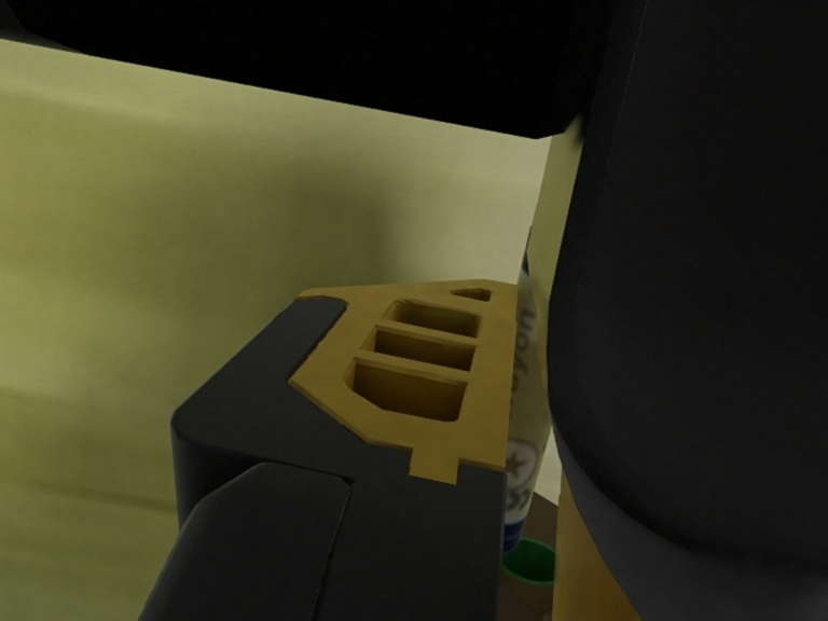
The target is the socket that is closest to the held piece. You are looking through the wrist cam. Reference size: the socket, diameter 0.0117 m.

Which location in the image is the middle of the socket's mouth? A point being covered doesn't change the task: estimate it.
(530, 559)

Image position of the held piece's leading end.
(488, 537)

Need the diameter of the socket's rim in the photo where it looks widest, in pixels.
69 px

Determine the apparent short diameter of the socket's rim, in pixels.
37 px

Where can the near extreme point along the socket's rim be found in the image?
(526, 578)

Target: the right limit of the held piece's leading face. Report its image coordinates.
(517, 547)

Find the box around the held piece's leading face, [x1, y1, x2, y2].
[459, 517, 517, 559]

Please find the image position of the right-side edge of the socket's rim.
(563, 570)

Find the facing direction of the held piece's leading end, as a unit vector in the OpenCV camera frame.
[-0.16, 0.88, 0.44]

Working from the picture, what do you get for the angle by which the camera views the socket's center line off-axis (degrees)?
58 deg

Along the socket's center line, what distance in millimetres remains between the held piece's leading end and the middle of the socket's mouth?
3.9 mm

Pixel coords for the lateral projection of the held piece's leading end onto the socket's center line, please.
(535, 540)

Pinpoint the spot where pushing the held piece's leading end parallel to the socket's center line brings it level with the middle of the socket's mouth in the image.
(483, 557)

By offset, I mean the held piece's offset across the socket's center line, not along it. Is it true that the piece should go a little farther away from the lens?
Yes

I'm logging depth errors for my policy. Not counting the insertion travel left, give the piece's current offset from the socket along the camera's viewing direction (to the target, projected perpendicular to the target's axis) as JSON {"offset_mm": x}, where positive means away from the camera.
{"offset_mm": -3.5}

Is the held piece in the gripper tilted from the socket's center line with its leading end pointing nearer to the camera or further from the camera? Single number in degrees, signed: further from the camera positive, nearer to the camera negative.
+8

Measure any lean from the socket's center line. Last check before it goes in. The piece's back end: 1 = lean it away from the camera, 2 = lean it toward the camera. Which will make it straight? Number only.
1

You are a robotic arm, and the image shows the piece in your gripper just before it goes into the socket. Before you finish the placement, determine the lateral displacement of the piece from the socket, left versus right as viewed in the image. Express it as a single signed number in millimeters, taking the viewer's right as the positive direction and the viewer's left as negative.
-7.8 mm

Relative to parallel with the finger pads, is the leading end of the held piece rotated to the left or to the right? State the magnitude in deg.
0 deg
